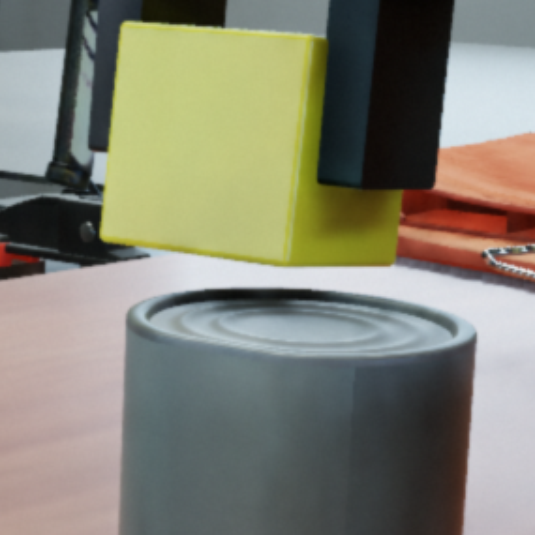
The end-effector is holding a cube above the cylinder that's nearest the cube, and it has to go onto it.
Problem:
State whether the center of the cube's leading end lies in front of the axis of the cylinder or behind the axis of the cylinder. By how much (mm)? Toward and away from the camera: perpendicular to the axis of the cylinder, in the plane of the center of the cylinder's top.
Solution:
Behind, 20.5 mm
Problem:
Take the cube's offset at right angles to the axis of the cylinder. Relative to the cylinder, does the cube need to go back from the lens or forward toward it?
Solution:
Forward toward the lens, 20.5 mm.
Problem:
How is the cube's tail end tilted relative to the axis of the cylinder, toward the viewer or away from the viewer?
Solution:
Away
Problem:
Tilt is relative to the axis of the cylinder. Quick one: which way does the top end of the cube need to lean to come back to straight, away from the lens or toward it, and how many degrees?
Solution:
Toward the lens, 5.8°
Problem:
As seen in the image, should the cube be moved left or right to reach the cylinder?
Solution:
Right
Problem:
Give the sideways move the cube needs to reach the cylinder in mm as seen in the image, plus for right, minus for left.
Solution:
+7.0 mm
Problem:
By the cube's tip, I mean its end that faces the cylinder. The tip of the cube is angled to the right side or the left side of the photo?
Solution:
It is angled to the left side.
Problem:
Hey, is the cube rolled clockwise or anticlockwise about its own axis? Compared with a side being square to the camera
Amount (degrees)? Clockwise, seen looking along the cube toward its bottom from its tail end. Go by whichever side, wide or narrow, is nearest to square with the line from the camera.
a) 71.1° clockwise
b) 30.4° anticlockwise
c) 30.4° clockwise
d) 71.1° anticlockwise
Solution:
c
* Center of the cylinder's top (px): (300, 325)
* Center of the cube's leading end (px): (249, 254)
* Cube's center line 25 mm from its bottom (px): (269, 66)
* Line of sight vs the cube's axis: 86.5°
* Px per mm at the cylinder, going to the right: 8.1
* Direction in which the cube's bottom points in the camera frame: [-0.10, 0.99, 0.07]
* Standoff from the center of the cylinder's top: 5.2 mm
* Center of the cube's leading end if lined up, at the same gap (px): (303, 284)
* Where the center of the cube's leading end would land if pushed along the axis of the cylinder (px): (247, 292)
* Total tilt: 6.6°
